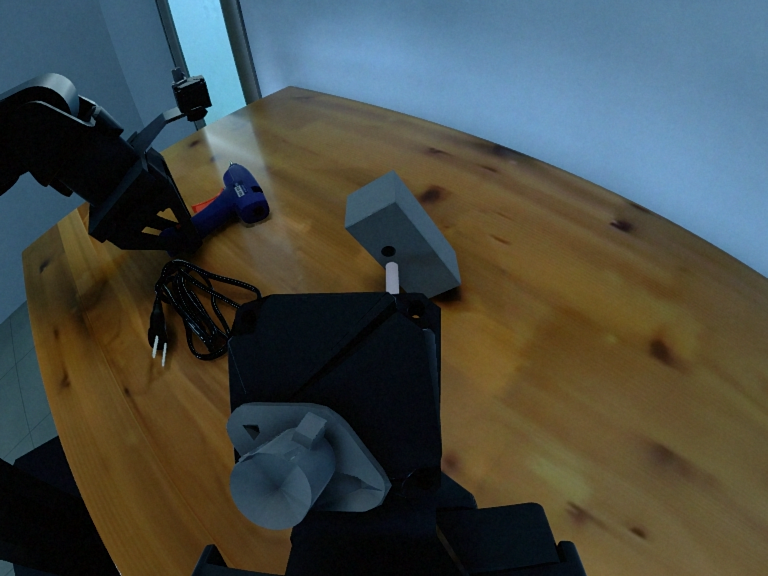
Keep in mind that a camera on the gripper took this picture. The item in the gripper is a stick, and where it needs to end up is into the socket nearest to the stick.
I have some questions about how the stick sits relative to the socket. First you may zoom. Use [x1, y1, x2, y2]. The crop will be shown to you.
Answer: [340, 220, 440, 320]
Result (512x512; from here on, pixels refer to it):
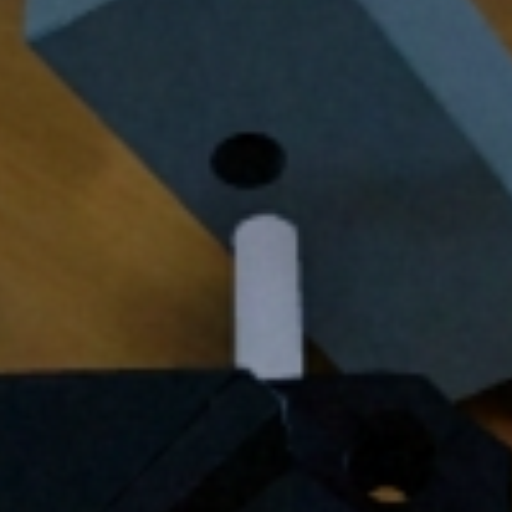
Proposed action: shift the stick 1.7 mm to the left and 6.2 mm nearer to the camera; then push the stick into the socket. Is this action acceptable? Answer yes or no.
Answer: No. Tilt the stick's back end 7° nearer to the camera, pivoting on its leading end. Then make that move, and slide it straight in.
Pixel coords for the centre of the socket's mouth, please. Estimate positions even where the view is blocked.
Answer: (248,161)
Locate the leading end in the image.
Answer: (265,233)
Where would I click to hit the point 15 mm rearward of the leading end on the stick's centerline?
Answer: (268,339)
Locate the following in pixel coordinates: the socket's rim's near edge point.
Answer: (247,133)
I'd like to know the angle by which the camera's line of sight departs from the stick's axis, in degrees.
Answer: 52°
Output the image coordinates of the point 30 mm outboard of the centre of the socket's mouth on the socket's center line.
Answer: (254,356)
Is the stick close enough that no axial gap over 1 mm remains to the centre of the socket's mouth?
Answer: no
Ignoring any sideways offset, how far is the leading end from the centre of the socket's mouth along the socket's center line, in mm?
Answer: 5.7 mm
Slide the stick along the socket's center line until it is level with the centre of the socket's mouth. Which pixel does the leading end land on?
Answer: (264,198)
